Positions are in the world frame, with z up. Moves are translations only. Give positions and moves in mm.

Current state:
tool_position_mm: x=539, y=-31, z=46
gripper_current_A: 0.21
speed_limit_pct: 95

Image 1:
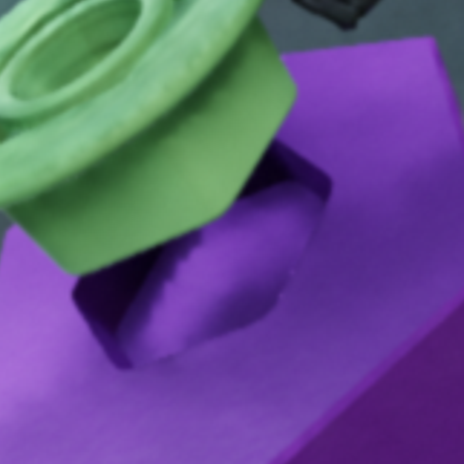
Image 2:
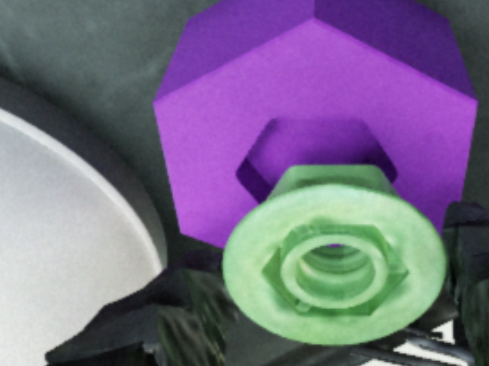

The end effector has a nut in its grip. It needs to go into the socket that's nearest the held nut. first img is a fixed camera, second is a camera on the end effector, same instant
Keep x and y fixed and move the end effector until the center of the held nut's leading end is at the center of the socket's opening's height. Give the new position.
x=539, y=-31, z=36
